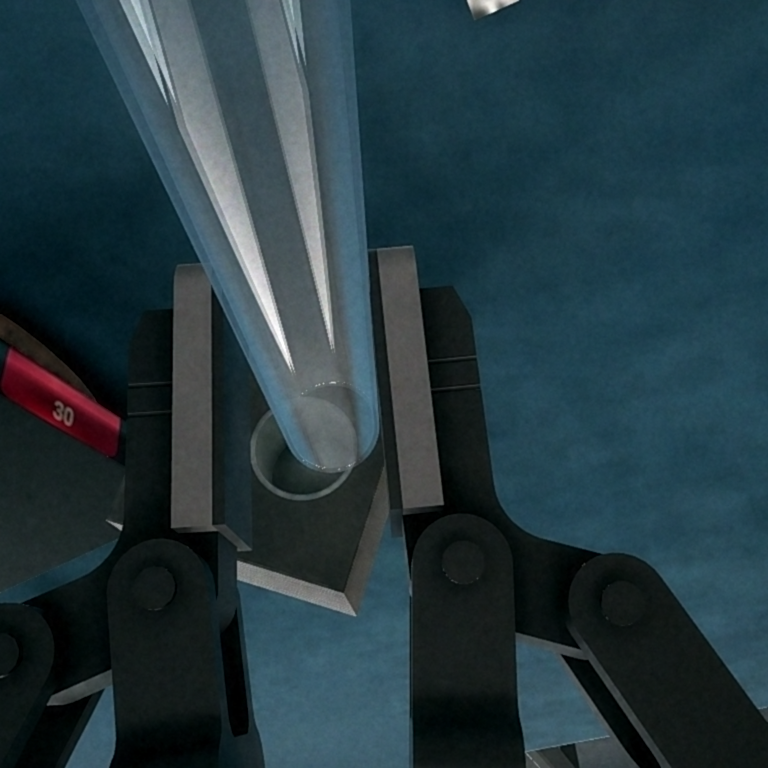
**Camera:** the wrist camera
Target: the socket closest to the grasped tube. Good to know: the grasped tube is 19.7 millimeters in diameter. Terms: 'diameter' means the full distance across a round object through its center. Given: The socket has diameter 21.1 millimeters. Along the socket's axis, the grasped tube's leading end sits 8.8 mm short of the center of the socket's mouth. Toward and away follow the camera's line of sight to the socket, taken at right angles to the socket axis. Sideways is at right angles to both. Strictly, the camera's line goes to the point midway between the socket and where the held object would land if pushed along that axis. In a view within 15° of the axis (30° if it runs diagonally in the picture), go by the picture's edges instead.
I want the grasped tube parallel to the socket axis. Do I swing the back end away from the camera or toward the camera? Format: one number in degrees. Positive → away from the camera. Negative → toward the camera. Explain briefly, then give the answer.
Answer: If it were straight, the grasped tube would be seen about 19° from end-on
It's seen about 15° from end-on
Its back end leans 19 - 15 = 4° toward the camera, so its leading end points away from the camera
=> 4
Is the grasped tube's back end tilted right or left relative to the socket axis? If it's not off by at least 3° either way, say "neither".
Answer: neither
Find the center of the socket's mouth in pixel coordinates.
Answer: (303, 447)
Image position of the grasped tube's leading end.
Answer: (332, 426)
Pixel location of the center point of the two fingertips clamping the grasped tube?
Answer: (304, 325)
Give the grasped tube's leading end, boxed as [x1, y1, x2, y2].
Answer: [284, 381, 379, 473]
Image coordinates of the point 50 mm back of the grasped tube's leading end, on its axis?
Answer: (310, 343)
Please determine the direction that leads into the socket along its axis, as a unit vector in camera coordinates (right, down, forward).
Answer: [0.04, 0.36, 0.93]
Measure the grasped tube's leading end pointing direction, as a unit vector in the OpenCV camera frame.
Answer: [0.01, 0.30, 0.95]
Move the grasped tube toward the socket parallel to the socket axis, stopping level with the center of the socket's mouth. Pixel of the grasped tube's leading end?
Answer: (335, 439)
